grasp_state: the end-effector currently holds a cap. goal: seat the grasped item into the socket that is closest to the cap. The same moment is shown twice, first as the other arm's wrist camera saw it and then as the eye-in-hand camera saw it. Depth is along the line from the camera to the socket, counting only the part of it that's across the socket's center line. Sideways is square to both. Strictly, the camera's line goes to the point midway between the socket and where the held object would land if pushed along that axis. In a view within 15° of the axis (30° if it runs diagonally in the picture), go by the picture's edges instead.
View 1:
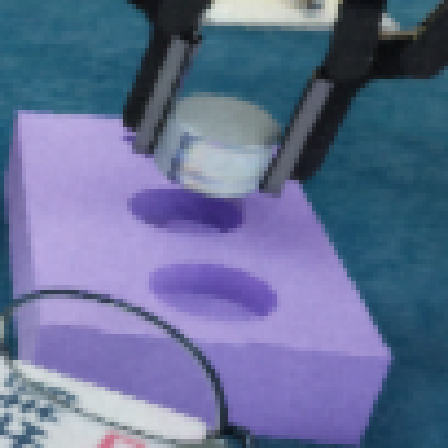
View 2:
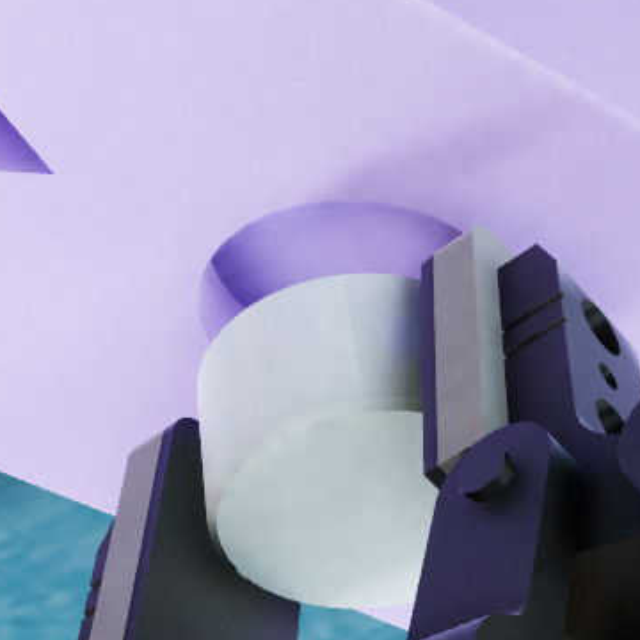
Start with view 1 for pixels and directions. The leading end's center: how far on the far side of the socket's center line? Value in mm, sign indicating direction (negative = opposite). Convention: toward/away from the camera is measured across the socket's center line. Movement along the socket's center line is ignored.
2.7
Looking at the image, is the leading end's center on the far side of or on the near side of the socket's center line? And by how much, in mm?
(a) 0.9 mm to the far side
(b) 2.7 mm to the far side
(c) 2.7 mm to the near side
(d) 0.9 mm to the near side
b
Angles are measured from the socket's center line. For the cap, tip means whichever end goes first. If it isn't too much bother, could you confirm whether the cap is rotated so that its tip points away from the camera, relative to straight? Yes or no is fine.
Yes
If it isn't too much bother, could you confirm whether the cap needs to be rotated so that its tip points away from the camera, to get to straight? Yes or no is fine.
No
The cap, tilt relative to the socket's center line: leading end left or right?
Left
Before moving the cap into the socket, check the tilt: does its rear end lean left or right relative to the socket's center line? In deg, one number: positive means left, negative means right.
-7
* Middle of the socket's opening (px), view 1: [184, 210]
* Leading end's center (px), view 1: [206, 169]
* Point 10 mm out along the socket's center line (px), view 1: [191, 182]
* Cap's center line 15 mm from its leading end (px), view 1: [223, 127]
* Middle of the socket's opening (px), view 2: [357, 314]
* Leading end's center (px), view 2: [355, 383]
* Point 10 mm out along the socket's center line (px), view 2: [354, 379]
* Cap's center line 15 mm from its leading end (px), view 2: [371, 490]
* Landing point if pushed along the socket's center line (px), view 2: [361, 290]
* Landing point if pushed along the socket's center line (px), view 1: [195, 209]
